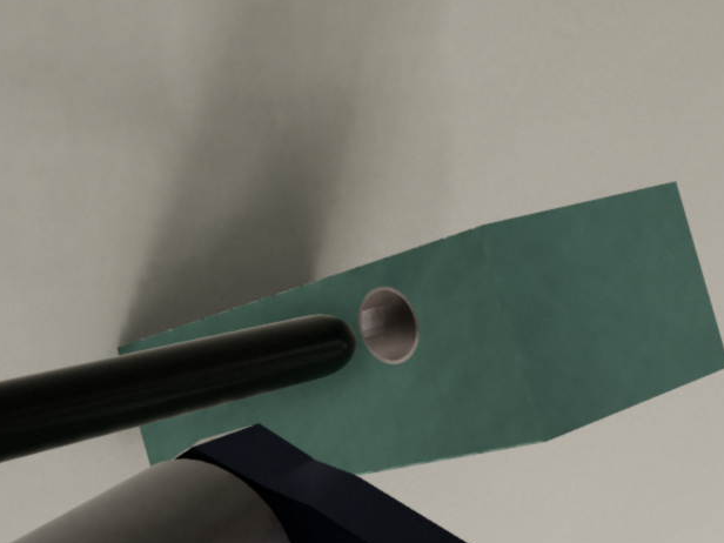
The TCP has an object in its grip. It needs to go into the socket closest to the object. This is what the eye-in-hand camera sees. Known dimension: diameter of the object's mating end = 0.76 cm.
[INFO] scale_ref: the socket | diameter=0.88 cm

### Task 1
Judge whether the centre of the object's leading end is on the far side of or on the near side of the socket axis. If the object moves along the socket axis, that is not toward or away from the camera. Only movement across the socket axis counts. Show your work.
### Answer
Leading end at [347, 339], socket at [388, 325]
Gap along the axis ≈ 5.4 mm
Pushed straight in, it lands at [376, 330]
Its miss has a component of 12.6 px to the far side
Scale that way ≈ 5.98 px/mm
Offset = 12.6 / 5.98 = 2.1 mm
=> Far side

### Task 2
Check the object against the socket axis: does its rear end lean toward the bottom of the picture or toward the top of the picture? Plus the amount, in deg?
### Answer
2° up

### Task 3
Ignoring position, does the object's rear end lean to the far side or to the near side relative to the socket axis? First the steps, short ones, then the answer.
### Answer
If it were straight, the object would be seen about 44° from end-on
It's seen about 37° from end-on
Its rear end leans 44 - 37 = 7° to the near side, so its leading end points to the far side
=> Near side
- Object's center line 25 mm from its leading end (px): [211, 371]
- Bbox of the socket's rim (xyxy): [361, 290, 416, 360]
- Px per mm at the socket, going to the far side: 6.0
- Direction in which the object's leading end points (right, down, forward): [0.65, -0.15, 0.74]
